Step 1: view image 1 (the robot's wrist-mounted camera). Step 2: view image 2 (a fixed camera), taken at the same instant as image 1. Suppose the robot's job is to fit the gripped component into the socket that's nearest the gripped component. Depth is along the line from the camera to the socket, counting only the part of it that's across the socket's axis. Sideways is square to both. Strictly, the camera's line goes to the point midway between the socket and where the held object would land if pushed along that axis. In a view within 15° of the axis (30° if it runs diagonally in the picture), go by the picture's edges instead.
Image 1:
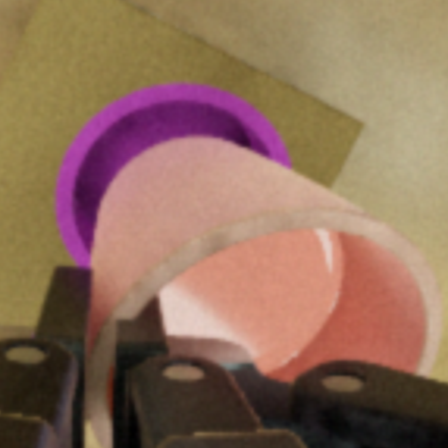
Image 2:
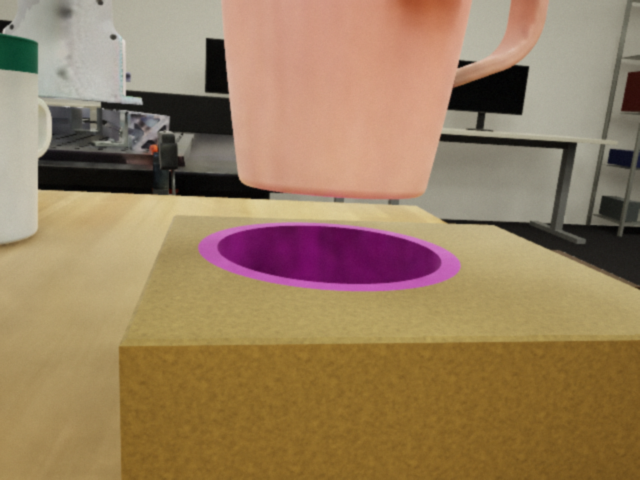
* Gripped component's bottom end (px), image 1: [189, 222]
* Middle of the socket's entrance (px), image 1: [178, 202]
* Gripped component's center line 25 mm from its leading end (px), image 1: [215, 268]
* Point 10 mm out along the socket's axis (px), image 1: [184, 215]
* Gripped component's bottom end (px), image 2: [331, 189]
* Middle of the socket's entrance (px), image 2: [329, 249]
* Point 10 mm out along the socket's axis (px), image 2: [332, 211]
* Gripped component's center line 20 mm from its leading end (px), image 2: [337, 109]
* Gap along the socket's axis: 15.8 mm
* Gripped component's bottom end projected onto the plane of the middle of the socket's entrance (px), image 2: [327, 249]
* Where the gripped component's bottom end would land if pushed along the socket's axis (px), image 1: [179, 201]
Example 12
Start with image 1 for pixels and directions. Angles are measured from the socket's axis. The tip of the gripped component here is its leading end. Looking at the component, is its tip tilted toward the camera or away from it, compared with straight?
toward
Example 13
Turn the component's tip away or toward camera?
away
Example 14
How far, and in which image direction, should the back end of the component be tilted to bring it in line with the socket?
1.5° to the left
